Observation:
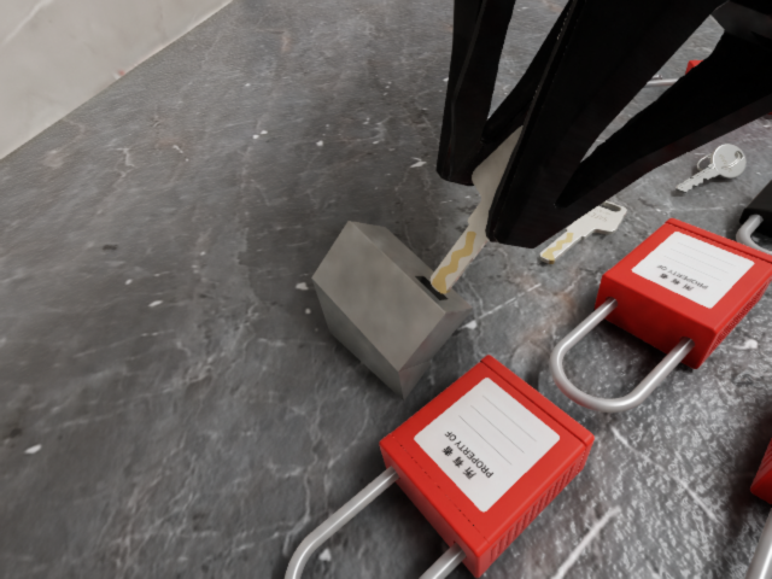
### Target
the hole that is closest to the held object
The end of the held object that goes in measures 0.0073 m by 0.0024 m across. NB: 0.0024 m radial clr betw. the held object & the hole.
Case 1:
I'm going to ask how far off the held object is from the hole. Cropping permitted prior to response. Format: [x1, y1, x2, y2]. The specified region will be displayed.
[380, 210, 520, 350]
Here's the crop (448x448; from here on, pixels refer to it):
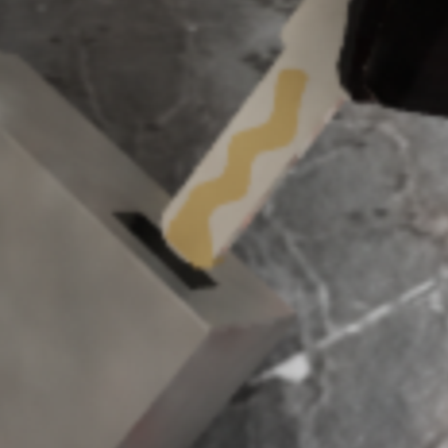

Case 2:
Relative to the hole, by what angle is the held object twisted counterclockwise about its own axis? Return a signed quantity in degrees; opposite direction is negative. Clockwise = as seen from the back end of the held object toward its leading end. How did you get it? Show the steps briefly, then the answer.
Across its leading end, its midline runs from (158, 228) to (207, 277)
Matched to the hole, that would run from (158, 228) to (206, 277)
So it's rolled about 1° counterclockwise
=> 1

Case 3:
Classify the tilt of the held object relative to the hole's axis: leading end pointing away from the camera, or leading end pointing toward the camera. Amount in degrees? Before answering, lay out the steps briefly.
If it were straight, the held object would be seen about 73° from end-on
It's seen about 65° from end-on
Its back end leans 73 - 65 = 8° toward the camera, so its leading end points away from the camera
=> away, 8 deg

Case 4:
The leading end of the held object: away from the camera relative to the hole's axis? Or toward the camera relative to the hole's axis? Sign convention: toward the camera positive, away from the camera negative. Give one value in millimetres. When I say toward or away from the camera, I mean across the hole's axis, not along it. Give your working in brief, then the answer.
Leading end at (182, 253), hole at (164, 249)
Gap along the axis ≈ 2.8 mm
Pushed straight in, it lands at (165, 274)
Its miss has a component of 19.6 px toward the camera
Scale that way ≈ 3.05 px/mm
Offset = 19.6 / 3.05 = 6.4 mm
=> 6.4

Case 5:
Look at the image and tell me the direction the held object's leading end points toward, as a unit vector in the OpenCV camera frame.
[-0.50, 0.72, 0.48]

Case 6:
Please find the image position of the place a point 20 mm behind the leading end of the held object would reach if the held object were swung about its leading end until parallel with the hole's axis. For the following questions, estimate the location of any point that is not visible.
(310, 89)

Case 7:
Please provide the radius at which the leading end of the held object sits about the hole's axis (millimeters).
6.6 mm
